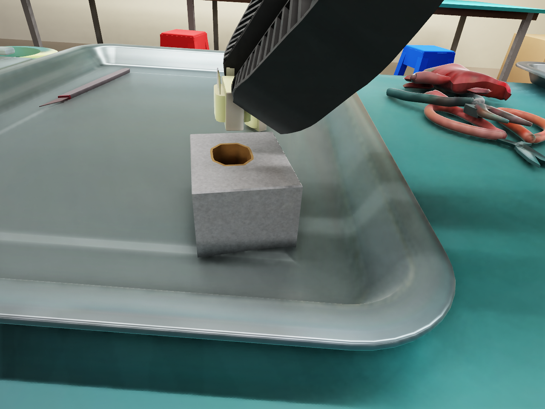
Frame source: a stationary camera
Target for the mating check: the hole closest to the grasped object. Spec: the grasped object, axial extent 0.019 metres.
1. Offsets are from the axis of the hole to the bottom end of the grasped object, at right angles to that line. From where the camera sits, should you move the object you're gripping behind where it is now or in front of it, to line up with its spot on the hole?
Behind
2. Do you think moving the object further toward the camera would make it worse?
Yes
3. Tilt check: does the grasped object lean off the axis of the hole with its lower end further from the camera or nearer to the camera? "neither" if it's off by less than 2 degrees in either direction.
further
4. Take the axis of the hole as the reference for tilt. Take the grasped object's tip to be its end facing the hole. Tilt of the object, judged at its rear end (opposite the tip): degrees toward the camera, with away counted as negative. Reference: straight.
4.8°
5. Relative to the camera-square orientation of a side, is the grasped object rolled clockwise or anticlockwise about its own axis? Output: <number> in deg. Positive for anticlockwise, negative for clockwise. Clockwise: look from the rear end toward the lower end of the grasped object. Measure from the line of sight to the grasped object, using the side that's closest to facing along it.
6.7
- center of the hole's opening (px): [231, 153]
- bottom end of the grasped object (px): [232, 121]
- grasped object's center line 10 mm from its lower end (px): [232, 95]
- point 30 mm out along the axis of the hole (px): [230, 79]
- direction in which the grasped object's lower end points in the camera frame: [-0.09, 0.79, 0.61]
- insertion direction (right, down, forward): [-0.05, 0.84, 0.55]
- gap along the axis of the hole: 1.46 cm
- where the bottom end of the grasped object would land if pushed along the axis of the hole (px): [232, 155]
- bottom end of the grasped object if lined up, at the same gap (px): [231, 119]
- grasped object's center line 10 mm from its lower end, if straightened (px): [231, 95]
